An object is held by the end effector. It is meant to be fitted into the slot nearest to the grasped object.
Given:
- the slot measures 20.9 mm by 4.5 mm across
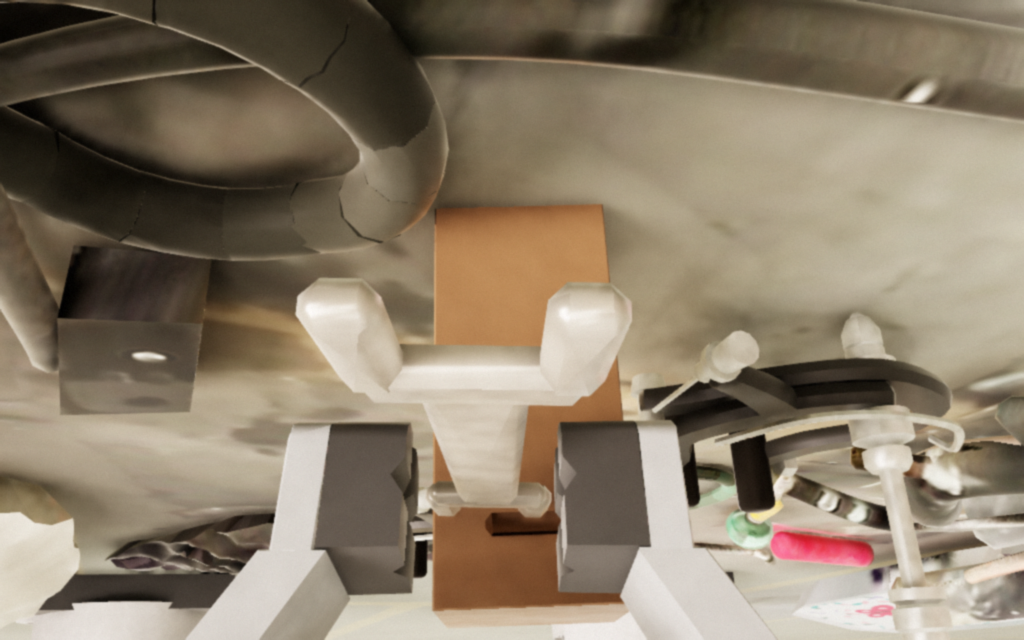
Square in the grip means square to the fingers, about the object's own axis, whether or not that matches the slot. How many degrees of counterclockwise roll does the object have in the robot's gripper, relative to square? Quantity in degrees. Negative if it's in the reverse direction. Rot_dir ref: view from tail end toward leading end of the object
-1.1
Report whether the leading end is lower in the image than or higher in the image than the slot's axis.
Lower
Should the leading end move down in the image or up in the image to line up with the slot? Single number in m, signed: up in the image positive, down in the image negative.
0.001
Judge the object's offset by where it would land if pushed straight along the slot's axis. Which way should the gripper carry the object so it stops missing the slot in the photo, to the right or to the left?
It should carry it to the right.
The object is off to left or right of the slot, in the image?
Left
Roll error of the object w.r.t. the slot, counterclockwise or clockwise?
Clockwise
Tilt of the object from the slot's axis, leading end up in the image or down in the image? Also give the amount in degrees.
5.3° up
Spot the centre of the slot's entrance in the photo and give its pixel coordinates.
x=538, y=522
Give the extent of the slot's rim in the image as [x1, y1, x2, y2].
[485, 509, 591, 536]
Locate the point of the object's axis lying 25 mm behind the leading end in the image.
x=487, y=486
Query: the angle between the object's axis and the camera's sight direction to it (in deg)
6.7
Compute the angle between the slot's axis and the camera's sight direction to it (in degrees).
11.1
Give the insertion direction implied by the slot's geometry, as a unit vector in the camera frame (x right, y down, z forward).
[0.00, 0.42, 0.91]
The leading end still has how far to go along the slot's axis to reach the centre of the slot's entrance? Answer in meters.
Hard to tell from nearly end-on: about 0.008 to 0.025 m. A side view would help.
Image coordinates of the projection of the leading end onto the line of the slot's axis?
x=542, y=503
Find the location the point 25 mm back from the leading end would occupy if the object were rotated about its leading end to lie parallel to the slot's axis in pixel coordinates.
x=486, y=471
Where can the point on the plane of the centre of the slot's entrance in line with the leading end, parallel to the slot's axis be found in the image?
x=491, y=526
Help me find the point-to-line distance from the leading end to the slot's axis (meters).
0.009
